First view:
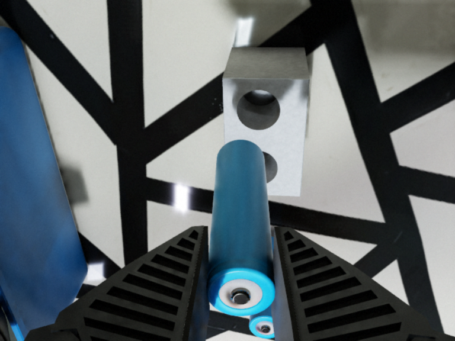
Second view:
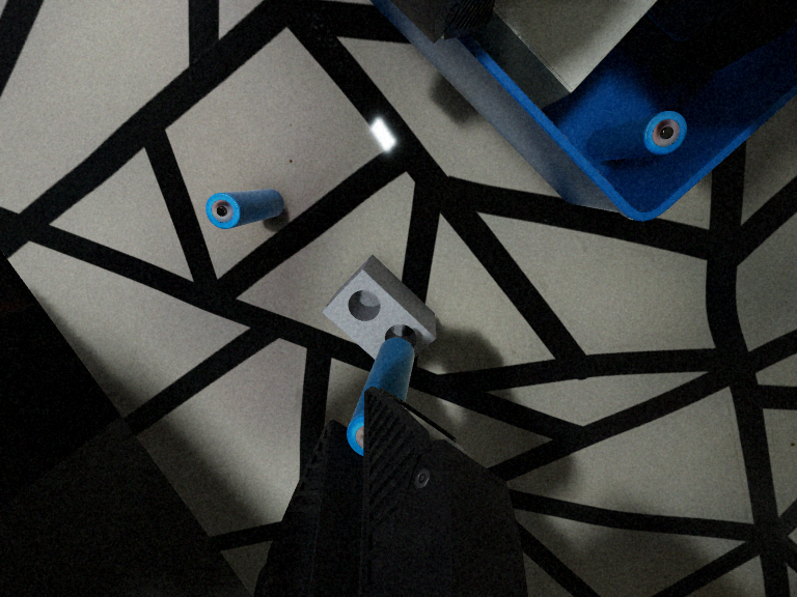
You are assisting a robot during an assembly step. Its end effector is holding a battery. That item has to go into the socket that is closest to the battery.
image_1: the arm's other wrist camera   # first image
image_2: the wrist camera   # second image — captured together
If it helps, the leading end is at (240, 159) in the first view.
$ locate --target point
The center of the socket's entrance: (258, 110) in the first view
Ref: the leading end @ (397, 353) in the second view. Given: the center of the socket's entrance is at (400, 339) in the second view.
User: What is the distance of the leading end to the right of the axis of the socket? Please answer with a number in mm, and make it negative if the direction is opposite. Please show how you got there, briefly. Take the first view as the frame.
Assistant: Leading end at (240, 159), socket at (258, 110)
Gap along the axis ≈ 35.2 mm
Pushed straight in, it lands at (246, 120)
Its miss has a component of 10.8 px to the left
Scale that way ≈ 2.23 px/mm
Offset = 10.8 / 2.23 = 4.8 mm
=> -4.8

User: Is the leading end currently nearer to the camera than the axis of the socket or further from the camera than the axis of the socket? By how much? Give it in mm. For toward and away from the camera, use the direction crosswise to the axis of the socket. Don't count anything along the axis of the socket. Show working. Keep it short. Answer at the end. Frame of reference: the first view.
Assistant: The first view: leading end at (240, 159), socket at (258, 110)
The second view: leading end at (397, 353), socket at (400, 339)
Let g be the gap along the axis, d the offset away from the first view's camera, and s the offset to the right in the first view
s ≈ -4.8 mm
In the first view it looks 19.2 mm out along the axis: 0.41 g + 0.91 d + 0.03 s = 19.2
In the second view it looks 7.3 mm out along the axis: 0.4 g - 0.62 d + 0.68 s = 7.3
Solving: g = 35.0 mm, d = 5.5 mm
=> 5.5 mm further

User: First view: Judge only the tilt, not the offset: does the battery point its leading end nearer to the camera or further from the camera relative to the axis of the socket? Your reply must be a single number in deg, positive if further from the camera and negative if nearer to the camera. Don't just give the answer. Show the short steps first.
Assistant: If it were straight, the battery would be seen about 31° from end-on
It's seen about 32° from end-on
Its rear end leans 32 - 31 = 1° further from the camera, so its leading end points nearer to the camera
=> -1
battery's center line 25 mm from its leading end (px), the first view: (240, 198)
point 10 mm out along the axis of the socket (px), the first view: (257, 120)
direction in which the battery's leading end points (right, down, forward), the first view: [0.02, -0.55, 0.84]
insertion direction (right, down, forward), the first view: [0.10, -0.52, 0.85]
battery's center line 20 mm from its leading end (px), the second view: (391, 372)
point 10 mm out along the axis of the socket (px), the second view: (399, 346)
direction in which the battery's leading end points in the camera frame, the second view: [0.13, -0.33, 0.94]
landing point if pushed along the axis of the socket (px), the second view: (401, 328)
